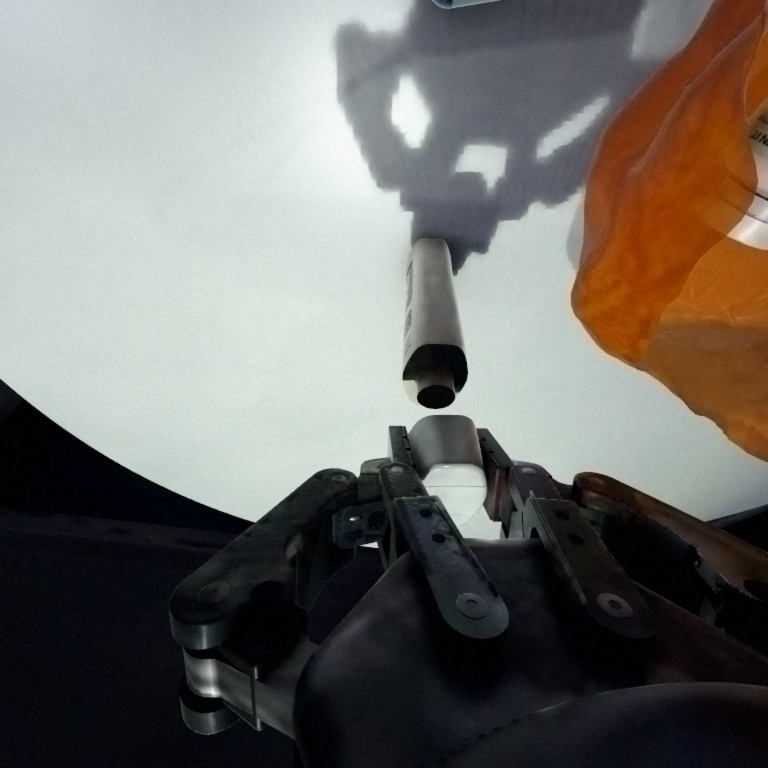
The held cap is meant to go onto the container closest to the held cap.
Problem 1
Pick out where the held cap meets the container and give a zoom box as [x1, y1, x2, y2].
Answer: [330, 300, 560, 530]
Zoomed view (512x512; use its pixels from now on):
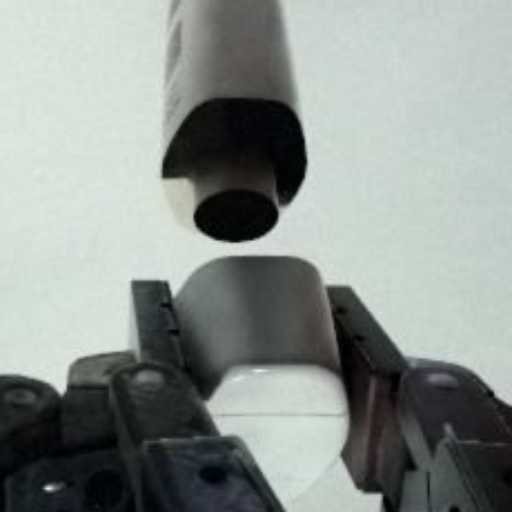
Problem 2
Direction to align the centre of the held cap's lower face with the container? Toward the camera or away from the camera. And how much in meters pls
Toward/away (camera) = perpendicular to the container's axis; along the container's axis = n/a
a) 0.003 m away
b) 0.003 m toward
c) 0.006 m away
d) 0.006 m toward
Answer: a
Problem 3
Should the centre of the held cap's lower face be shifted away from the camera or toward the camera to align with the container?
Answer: away
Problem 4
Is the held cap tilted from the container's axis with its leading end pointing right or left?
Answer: left
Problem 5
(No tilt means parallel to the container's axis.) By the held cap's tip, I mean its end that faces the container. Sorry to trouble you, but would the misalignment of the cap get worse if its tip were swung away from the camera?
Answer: Yes
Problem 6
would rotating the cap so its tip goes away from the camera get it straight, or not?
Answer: no
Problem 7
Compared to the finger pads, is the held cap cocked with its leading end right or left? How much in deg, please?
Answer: 0°
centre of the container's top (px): [236, 217]
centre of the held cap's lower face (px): [243, 336]
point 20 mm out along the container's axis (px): [241, 296]
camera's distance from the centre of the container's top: 18.4 cm
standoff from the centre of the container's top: 0.031 m
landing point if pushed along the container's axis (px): [235, 209]
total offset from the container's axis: 0.003 m
